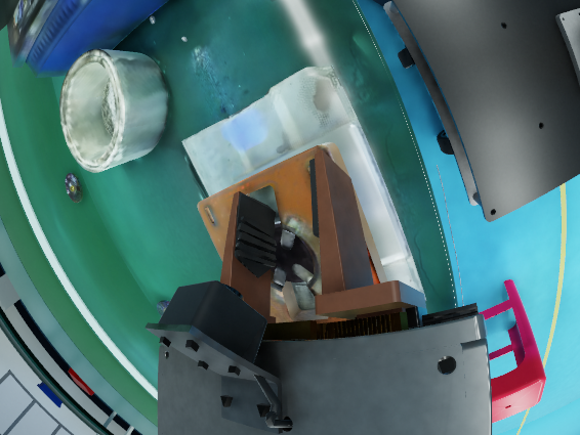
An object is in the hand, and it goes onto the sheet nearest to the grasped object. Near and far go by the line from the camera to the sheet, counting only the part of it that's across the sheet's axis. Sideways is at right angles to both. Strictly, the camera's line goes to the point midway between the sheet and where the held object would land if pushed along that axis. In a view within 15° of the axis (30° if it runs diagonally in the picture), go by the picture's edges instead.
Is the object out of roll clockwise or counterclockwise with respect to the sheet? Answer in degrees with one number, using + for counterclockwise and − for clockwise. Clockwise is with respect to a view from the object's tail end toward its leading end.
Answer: -0.9
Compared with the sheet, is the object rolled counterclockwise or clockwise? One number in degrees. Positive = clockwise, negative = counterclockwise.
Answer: 0.9
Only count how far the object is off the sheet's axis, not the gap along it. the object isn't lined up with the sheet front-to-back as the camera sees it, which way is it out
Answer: forward, toward the camera
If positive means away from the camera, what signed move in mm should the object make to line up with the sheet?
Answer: +7 mm
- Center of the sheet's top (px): (305, 227)
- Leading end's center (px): (294, 251)
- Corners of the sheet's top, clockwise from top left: (176, 144), (327, 56), (427, 301), (290, 334)
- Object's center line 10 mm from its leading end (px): (286, 259)
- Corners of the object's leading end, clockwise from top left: (207, 196), (334, 139), (397, 310), (267, 321)
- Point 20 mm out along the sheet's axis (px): (300, 239)
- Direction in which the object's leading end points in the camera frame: [0.43, -0.28, 0.86]
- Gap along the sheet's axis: 48 mm
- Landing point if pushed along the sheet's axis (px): (307, 220)
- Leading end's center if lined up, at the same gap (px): (291, 260)
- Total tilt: 13.3°
